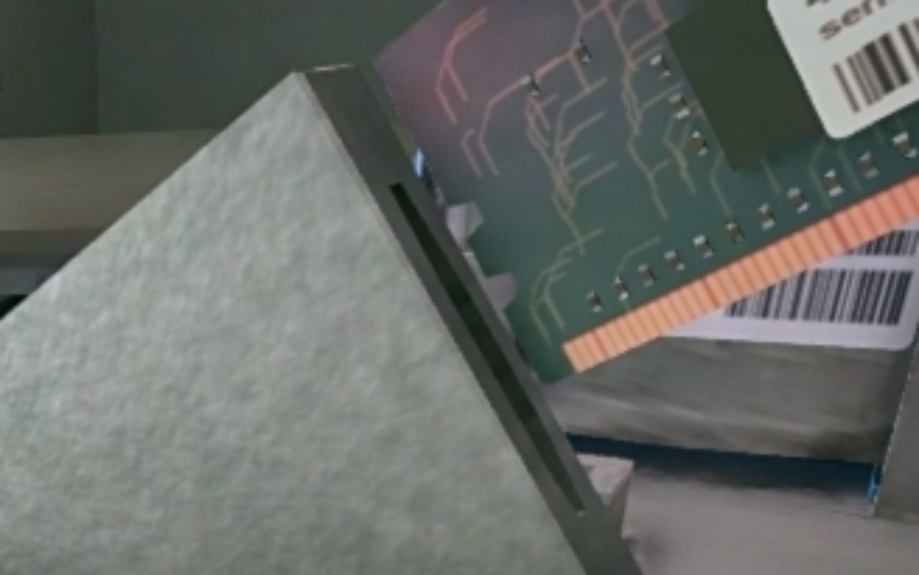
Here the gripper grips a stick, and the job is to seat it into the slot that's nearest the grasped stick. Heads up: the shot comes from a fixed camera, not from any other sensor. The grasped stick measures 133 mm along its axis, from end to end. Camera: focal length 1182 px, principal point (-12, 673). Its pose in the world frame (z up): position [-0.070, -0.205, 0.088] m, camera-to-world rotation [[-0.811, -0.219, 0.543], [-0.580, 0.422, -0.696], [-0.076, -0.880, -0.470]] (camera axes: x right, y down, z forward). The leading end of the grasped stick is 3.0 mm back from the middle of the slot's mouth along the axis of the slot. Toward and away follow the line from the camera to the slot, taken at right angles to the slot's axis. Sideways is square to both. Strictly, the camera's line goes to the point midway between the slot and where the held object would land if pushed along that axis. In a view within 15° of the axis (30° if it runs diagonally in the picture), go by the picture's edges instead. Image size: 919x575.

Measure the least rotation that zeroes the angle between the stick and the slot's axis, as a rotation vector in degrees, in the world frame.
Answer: [5, 2, 7]
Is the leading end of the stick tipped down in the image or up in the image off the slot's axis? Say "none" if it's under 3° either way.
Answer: none
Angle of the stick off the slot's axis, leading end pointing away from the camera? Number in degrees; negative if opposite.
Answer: 8
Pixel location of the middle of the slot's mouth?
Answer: (490, 349)
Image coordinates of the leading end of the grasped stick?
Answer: (461, 224)
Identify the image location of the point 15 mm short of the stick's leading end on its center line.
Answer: (640, 115)
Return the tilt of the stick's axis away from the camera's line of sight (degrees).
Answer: 64
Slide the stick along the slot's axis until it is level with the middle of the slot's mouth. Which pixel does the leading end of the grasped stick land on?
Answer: (430, 245)
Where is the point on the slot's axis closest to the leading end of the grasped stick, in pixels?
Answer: (523, 331)
